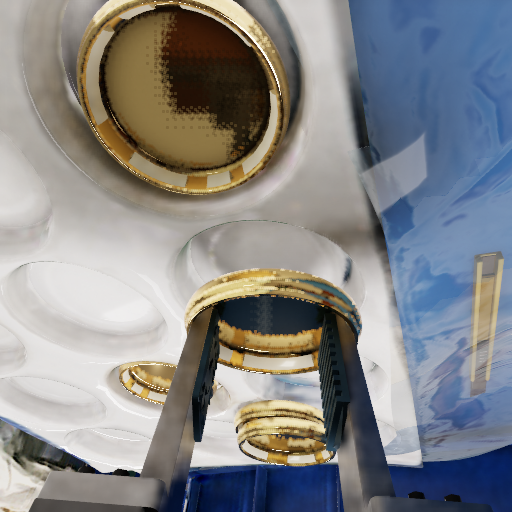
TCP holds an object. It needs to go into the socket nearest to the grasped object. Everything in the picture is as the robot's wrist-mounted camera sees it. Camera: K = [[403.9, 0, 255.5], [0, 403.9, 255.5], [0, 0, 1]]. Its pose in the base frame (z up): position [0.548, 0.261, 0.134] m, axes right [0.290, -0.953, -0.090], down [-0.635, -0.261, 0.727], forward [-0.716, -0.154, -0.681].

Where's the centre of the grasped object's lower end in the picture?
(272, 315)
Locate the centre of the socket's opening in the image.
(265, 293)
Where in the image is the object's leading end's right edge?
(356, 321)
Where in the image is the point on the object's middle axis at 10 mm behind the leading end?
(271, 339)
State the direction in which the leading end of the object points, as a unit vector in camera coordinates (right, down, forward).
[0.06, -0.78, 0.62]
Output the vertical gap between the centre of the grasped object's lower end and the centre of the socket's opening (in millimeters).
18.3 mm
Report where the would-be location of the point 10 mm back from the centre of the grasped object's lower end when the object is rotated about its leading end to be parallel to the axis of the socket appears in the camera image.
(270, 337)
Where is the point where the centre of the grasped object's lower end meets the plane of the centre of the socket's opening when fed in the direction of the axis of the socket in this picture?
(275, 280)
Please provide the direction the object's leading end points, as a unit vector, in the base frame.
[0.07, 0.05, -1.00]
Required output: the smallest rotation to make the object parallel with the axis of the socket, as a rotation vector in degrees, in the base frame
[-3, 4, 0]
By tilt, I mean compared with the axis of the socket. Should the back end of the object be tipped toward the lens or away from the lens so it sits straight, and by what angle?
Toward the lens, 4°
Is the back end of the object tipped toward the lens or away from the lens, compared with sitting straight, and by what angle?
Away from the lens, 4°
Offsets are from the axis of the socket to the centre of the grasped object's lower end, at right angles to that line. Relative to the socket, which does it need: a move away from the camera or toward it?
away
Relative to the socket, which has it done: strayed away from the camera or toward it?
toward
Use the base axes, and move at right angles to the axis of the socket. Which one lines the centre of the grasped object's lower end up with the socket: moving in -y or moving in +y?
+y
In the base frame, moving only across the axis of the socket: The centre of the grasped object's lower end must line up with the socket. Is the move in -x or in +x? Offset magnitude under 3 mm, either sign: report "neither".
-x
